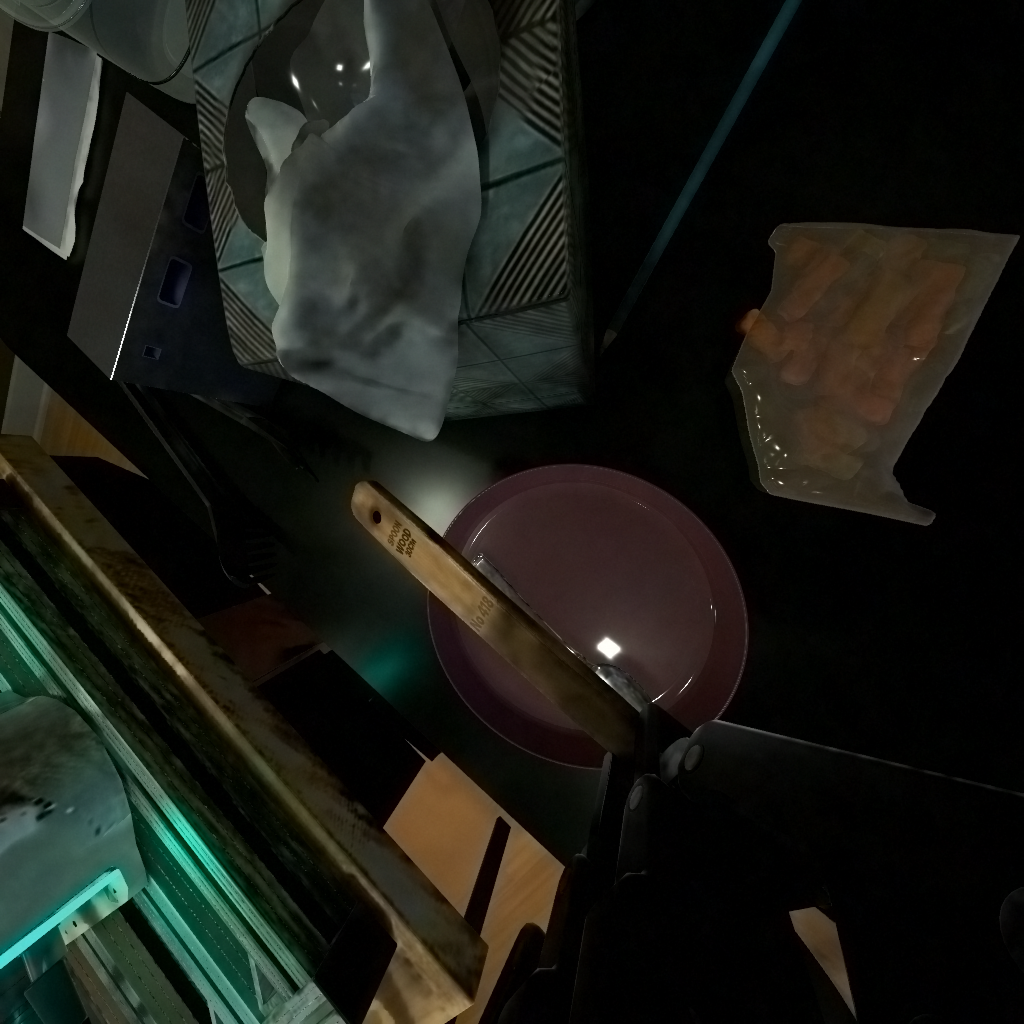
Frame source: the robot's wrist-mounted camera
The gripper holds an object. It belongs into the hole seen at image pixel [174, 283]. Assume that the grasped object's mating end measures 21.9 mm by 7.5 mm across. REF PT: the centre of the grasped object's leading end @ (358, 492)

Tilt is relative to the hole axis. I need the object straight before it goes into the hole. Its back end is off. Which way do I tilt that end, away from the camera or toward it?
Away from the camera.
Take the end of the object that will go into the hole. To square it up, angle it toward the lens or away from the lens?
Toward the lens
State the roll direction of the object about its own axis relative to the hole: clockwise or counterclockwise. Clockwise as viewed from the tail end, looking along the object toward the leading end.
Counterclockwise
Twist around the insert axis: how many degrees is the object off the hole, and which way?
9°, counterclockwise
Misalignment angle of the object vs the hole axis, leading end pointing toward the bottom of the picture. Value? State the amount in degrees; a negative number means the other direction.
1
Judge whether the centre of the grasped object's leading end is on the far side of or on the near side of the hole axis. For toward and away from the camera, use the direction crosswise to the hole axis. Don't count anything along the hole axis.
Far side
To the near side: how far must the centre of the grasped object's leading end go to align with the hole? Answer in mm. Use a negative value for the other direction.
12.6
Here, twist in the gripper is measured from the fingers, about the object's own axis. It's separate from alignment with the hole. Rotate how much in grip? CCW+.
-10°
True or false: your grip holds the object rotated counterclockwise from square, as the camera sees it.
True
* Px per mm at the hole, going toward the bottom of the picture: 1.9
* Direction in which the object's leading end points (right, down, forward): [-0.74, -0.54, 0.39]
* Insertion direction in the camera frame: [-0.75, -0.64, 0.15]
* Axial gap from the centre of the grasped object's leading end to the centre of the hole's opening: 156.8 mm
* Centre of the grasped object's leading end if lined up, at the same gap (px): (372, 460)
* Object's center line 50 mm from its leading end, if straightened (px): (429, 558)
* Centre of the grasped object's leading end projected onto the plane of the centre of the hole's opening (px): (171, 319)
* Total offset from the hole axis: 20.2 mm
